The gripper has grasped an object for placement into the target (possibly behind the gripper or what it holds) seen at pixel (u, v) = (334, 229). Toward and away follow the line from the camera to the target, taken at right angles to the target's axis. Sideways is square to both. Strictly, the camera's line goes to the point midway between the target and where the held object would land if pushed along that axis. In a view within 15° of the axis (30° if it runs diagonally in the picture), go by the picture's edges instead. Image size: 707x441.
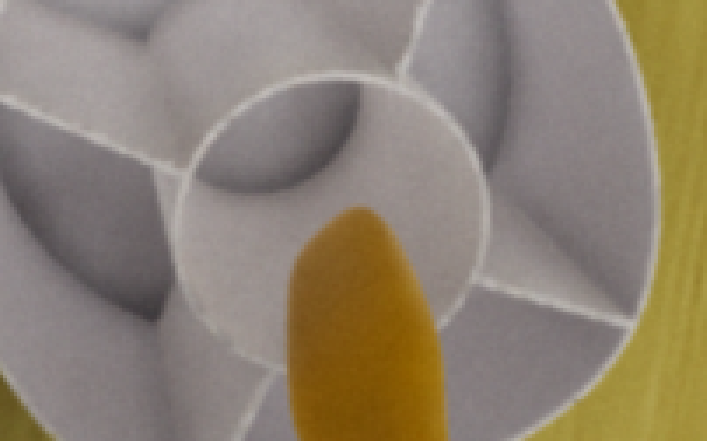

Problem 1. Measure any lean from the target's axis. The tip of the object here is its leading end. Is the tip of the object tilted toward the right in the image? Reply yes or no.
yes
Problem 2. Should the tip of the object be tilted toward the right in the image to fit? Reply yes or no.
no
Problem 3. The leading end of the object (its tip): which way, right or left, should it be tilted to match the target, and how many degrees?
Left, 7°
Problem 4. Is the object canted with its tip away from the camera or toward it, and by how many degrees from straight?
Tip toward the camera, 3°
